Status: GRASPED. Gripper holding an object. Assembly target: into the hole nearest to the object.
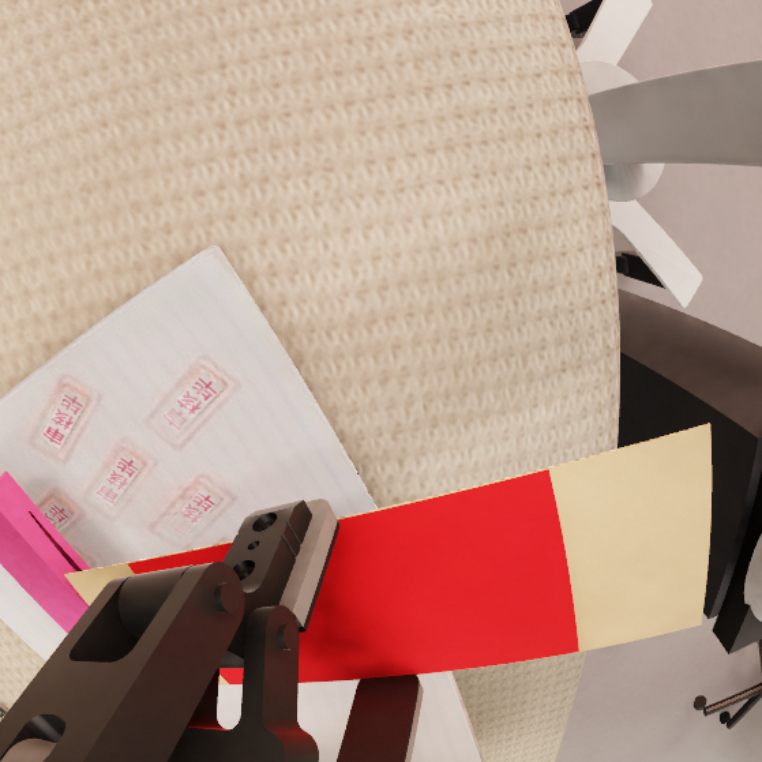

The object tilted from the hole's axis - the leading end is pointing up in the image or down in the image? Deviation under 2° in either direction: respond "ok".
ok

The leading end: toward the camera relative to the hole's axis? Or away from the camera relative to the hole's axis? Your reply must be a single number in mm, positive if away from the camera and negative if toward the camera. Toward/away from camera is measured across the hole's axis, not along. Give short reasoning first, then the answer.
Leading end at (116, 635), hole at (83, 575)
Gap along the axis ≈ 8.5 mm
Pushed straight in, it lands at (104, 635)
Its miss has a component of 12.8 px away from the camera
Scale that way ≈ 1.96 px/mm
Offset = 12.8 / 1.96 = 6.5 mm
Answer: 6.5

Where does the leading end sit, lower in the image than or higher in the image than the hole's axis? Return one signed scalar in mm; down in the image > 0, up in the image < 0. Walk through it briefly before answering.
Leading end at (116, 635), hole at (83, 575)
Gap along the axis ≈ 8.5 mm
Pushed straight in, it lands at (104, 635)
Its miss has a component of 63.0 px down in the image
Scale that way ≈ 2.37 px/mm
Offset = 63.0 / 2.37 = 26.6 mm
Answer: 26.6

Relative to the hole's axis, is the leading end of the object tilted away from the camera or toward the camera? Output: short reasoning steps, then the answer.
If it were straight, the object would be seen about 36° from end-on
It's seen about 42° from end-on
Its rear end leans 42 - 36 = 6° away from the camera, so its leading end points toward the camera
Answer: toward

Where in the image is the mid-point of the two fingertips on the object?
(353, 609)

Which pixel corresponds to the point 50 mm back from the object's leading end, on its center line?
(211, 628)

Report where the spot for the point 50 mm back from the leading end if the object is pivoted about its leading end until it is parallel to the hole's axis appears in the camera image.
(202, 629)
